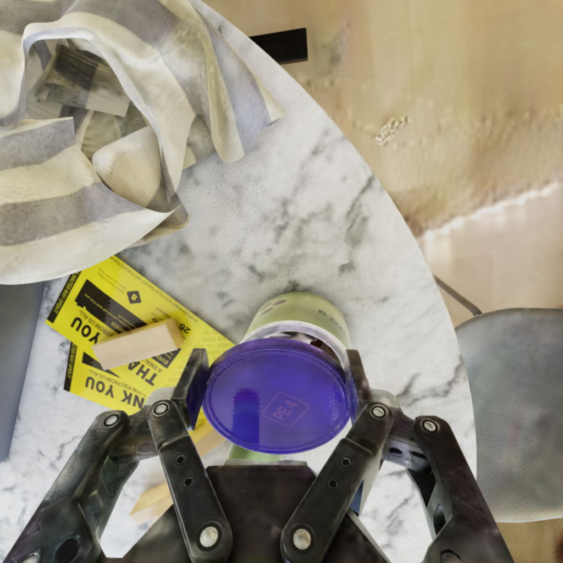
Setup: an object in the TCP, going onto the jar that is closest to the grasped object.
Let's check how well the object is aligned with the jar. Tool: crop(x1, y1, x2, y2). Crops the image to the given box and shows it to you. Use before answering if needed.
crop(170, 230, 460, 520)
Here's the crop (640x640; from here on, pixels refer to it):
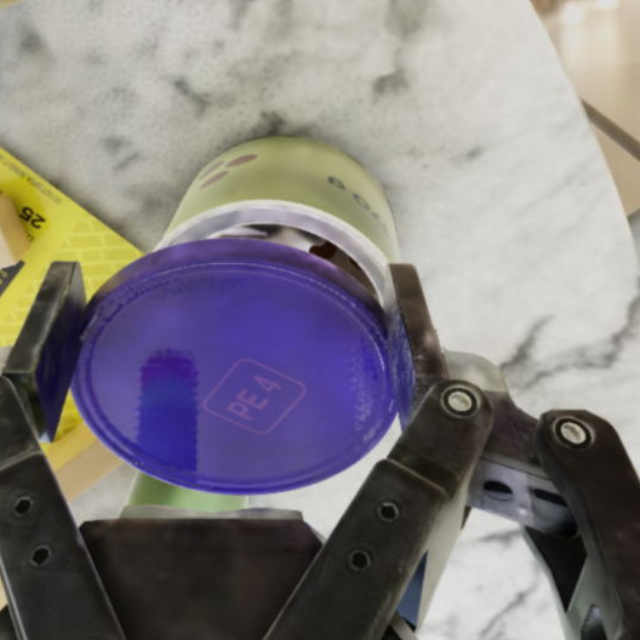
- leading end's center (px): [235, 367]
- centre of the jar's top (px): [267, 335]
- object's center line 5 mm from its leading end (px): [234, 382]
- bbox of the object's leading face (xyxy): [74, 236, 399, 473]
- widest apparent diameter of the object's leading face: 326 px
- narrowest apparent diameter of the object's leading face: 235 px
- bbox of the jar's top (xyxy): [131, 204, 414, 453]
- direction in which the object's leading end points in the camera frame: [0.04, -0.46, 0.89]
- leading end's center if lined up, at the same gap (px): [259, 386]
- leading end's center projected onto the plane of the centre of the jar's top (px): [246, 318]

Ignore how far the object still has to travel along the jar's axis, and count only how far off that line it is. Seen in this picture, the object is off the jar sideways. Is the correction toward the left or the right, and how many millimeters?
Toward the right, 7.1 mm

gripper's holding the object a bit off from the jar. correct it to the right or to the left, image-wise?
to the right

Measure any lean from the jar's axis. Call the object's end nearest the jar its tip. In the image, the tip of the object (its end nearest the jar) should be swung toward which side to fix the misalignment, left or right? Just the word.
right

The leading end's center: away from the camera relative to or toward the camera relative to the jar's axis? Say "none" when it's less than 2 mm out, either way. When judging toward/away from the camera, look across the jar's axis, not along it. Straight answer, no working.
toward

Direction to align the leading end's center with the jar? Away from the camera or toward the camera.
away

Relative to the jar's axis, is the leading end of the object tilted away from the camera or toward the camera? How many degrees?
toward, 10°

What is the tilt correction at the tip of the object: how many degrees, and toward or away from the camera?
10° away from the camera
